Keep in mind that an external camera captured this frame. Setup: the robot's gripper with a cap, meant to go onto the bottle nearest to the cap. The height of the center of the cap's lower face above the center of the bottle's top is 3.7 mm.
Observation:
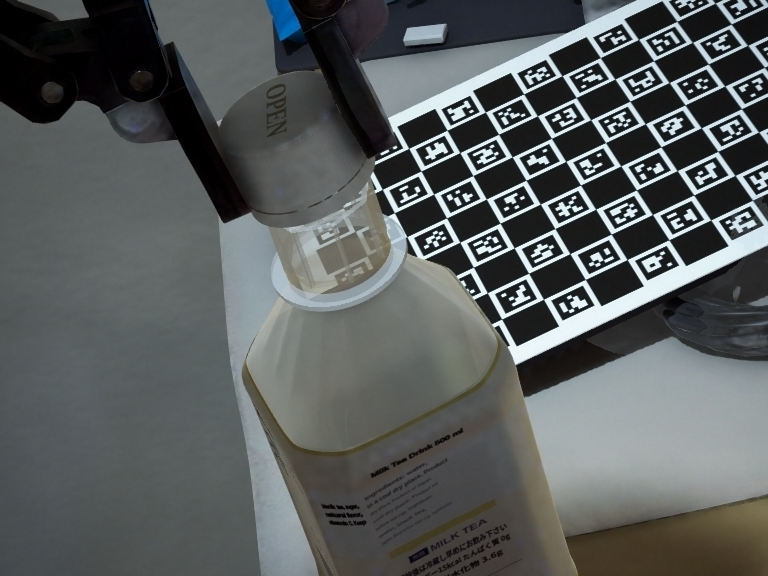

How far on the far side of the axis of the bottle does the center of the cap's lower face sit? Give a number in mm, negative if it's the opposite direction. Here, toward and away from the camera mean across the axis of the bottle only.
0.3
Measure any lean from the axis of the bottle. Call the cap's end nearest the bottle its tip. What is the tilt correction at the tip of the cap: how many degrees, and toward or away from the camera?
6° away from the camera
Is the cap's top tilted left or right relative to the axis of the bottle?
left
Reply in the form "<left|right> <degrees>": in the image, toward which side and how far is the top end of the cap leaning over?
left 7
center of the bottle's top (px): (316, 195)
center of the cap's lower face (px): (312, 182)
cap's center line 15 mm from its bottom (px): (286, 131)
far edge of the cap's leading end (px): (301, 148)
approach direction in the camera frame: [0.24, 0.72, 0.65]
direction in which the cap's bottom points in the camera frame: [0.37, 0.74, 0.56]
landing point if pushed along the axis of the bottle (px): (316, 194)
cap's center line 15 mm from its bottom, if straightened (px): (295, 132)
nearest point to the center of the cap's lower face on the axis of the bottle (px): (312, 183)
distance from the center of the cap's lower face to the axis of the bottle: 0.3 mm
